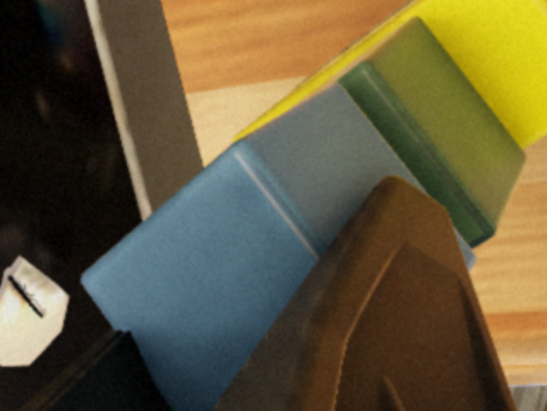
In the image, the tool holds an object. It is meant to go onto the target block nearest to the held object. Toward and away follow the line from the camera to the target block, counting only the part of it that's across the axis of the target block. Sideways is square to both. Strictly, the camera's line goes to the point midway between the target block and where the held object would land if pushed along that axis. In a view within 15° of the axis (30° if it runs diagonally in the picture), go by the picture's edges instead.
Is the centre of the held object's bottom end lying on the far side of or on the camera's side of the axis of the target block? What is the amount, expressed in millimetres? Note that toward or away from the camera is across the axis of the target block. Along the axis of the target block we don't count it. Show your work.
Leading end at (332, 226), target block at (350, 202)
Gap along the axis ≈ 4.1 mm
Pushed straight on, it lands at (342, 214)
Its miss has a component of 14.4 px away from the camera
Scale that way ≈ 6.38 px/mm
Offset = 14.4 / 6.38 = 2.3 mm
Final answer: 2.3 mm to the far side
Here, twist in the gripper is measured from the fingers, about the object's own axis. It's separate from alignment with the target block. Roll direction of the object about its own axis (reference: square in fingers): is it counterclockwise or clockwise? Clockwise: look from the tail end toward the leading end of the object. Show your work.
Across its leading end, its midline runs from (265, 140) to (400, 315)
Square in the fingers, that would run from (283, 128) to (381, 325)
So it's rolled about 13° counterclockwise
Final answer: counterclockwise
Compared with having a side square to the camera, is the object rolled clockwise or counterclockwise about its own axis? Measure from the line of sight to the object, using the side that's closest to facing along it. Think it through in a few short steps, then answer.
Across its leading end, its midline runs from (265, 140) to (400, 315)
Square to the camera, that would run from (261, 144) to (406, 311)
So it's rolled about 4° clockwise
Final answer: clockwise
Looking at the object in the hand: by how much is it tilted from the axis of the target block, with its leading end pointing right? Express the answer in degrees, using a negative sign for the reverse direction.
+5
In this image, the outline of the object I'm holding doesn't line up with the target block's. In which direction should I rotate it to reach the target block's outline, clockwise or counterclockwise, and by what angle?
Clockwise, 4°.
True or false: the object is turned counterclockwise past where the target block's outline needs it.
True
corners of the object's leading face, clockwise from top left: (197, 198), (339, 77), (482, 257), (325, 369)
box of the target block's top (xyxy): [213, 59, 499, 336]
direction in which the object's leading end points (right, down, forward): [0.38, -0.13, 0.91]
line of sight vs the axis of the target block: 30°
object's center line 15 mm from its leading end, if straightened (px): (292, 278)
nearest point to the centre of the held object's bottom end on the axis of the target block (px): (340, 214)
